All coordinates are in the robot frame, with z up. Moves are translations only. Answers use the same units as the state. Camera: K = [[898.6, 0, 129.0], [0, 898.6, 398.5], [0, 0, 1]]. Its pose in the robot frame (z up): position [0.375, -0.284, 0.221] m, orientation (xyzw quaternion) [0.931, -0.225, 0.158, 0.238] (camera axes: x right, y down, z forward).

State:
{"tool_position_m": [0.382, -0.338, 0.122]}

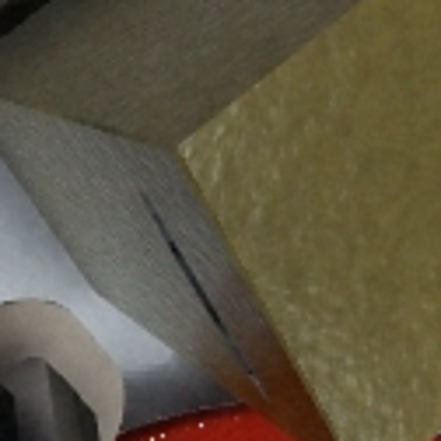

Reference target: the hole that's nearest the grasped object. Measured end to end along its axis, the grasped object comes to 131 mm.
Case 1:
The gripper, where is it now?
[0.382, -0.338, 0.122]

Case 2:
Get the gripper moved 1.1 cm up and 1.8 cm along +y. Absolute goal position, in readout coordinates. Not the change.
[0.382, -0.320, 0.133]
